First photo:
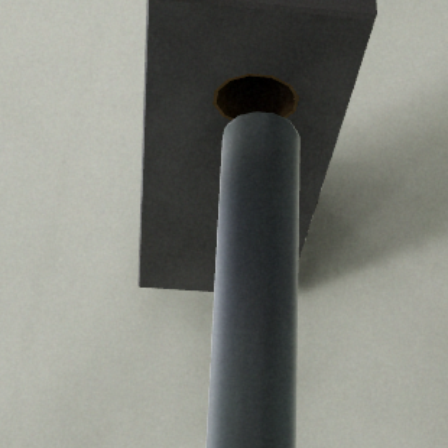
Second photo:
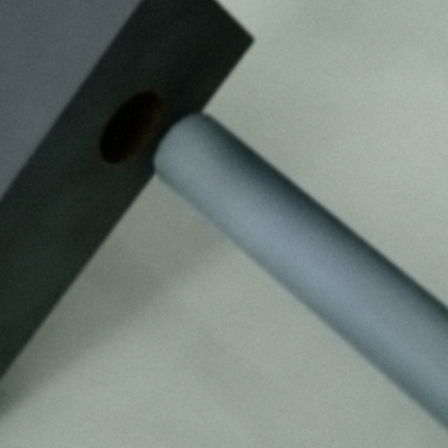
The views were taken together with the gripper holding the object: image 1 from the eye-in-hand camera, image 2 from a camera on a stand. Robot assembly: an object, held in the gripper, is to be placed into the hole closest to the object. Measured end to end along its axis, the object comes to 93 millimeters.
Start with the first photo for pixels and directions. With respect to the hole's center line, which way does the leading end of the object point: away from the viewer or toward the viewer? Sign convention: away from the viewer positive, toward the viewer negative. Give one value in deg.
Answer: -1
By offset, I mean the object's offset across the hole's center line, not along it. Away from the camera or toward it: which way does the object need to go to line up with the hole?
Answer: away
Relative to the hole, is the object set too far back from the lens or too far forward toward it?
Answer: Too far forward toward the lens, 2.3 mm.
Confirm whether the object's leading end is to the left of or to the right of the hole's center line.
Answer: right
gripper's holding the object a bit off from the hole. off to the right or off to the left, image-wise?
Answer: to the right
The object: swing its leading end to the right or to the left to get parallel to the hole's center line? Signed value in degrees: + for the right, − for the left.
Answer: -1
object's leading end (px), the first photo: (261, 129)
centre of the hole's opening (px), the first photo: (255, 100)
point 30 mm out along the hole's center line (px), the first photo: (251, 305)
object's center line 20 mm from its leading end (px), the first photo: (256, 268)
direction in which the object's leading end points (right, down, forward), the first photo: [0.02, -0.89, 0.46]
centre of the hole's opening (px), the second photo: (131, 128)
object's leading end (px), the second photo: (179, 142)
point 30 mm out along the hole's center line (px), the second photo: (311, 277)
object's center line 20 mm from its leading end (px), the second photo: (298, 242)
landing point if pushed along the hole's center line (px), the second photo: (145, 114)
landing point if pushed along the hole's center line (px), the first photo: (262, 90)
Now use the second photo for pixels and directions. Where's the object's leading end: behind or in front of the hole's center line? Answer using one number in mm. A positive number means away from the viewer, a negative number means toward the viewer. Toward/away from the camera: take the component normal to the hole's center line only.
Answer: +0.4
